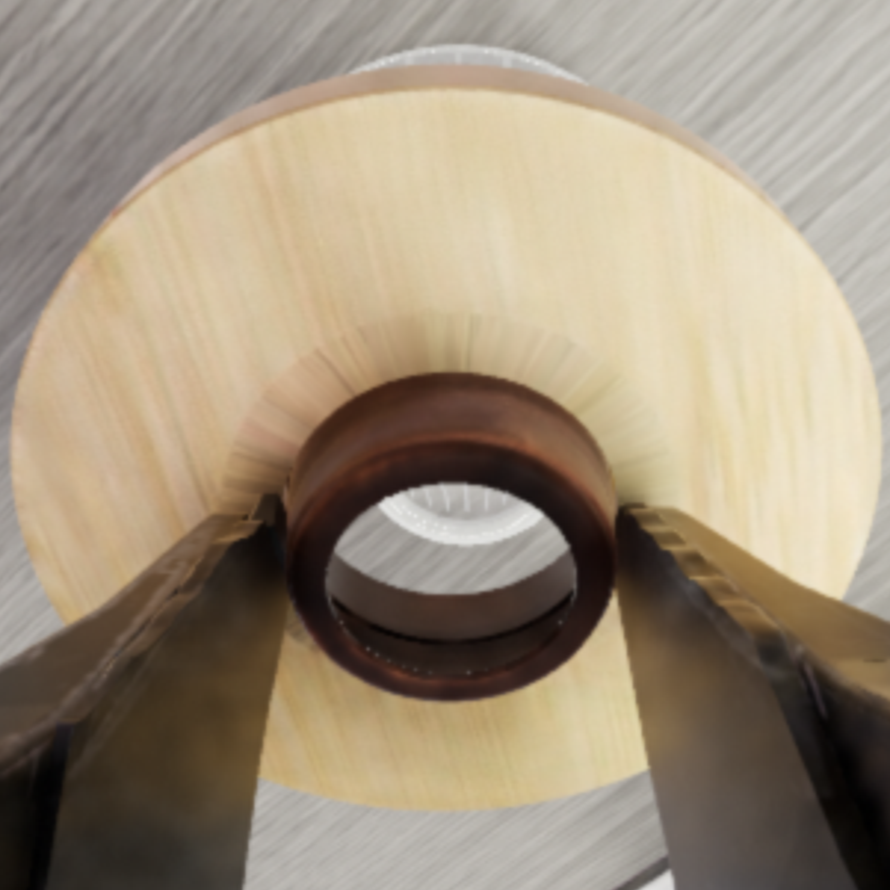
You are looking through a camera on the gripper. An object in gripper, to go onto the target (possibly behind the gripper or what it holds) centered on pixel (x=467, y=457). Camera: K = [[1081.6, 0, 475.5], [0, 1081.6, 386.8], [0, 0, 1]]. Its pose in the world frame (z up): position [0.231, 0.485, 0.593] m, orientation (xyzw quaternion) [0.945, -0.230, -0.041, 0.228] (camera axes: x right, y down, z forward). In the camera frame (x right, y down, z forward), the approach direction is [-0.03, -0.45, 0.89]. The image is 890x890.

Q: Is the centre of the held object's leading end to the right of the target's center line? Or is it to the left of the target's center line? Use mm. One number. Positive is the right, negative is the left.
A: -3

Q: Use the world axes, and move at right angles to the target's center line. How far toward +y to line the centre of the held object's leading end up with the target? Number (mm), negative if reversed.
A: -1

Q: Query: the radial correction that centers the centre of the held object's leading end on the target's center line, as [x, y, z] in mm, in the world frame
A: [2.3, -1.3, 0.0]

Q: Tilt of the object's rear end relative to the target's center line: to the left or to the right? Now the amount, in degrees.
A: 0°

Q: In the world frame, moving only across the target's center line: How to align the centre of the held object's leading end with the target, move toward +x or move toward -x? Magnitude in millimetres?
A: 2 mm +x

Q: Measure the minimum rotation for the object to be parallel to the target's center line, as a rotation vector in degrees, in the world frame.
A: [-2, 1, 0]

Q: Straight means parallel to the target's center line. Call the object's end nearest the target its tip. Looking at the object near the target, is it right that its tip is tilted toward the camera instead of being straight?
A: Yes

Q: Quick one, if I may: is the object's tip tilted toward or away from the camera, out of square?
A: Toward
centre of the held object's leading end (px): [450, 471]
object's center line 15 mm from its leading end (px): [451, 530]
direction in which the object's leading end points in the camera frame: [-0.03, -0.48, 0.88]
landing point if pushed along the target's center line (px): [450, 457]
